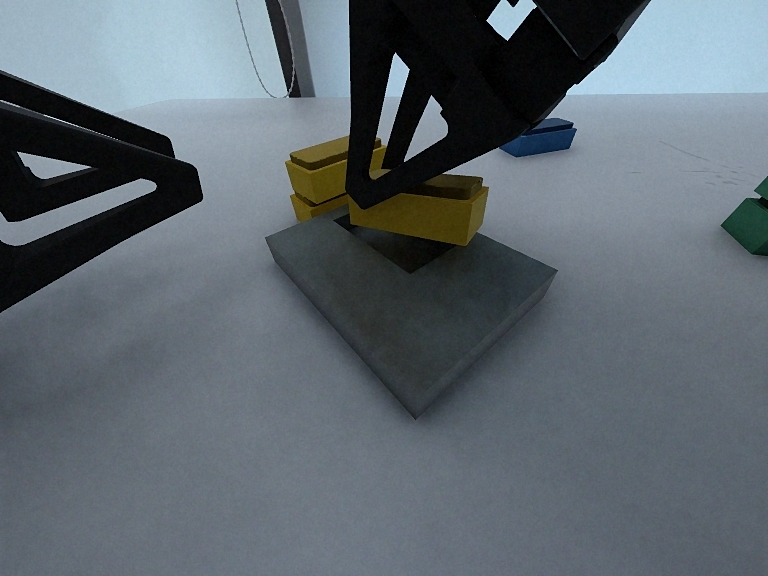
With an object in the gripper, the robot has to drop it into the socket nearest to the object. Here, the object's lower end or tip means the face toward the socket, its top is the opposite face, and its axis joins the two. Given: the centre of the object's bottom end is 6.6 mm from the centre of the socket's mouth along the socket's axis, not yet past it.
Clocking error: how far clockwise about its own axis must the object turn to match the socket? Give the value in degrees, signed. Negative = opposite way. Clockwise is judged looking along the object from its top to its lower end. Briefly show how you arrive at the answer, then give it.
Across its lower end, its midline runs from (366, 215) to (474, 234)
Matched to the socket, that would run from (378, 211) to (464, 241)
So it's rolled about 21° anticlockwise
Answer: +21
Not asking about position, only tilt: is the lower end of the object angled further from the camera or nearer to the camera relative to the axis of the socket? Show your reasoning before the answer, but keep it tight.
If it were straight, the object would be seen about 59° from end-on
It's seen about 70° from end-on
Its top leans 70 - 59 = 11° further from the camera, so its lower end points nearer to the camera
Answer: Nearer
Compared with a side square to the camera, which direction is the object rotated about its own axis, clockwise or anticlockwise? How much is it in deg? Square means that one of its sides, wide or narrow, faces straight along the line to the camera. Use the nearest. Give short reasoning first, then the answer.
Across its lower end, its midline runs from (366, 215) to (474, 234)
Square to the camera, that would run from (357, 223) to (476, 225)
So it's rolled about 24° clockwise
Answer: Clockwise, 24 deg
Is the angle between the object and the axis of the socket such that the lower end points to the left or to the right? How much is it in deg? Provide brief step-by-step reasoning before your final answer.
Lower end at (415, 224)
10 mm back along its center line: (416, 205)
If it were straight, that would be at (415, 207)
The difference has a component of 0.3 px to the right
At about 1.95 px/mm, that's 0.3 / 1.95 = 0.2 mm
Its top leans asin(0.2 / 10) = 1° that way, so its lower end points to the left
Answer: Left, 1 deg
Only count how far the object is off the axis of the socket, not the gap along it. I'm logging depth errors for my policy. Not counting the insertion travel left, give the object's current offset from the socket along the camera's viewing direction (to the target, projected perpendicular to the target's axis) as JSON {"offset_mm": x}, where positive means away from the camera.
{"offset_mm": -4.3}
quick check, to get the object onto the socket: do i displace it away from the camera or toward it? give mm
away from the camera, 4.3 mm
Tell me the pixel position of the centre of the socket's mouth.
(391, 230)
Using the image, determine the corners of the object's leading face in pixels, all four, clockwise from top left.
(350, 224), (379, 208), (482, 224), (465, 246)
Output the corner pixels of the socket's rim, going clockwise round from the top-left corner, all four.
(332, 220), (378, 200), (460, 243), (410, 274)
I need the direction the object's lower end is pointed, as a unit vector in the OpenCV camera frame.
[0.02, 0.84, 0.55]
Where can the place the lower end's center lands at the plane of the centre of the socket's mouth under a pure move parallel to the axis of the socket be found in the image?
(414, 234)
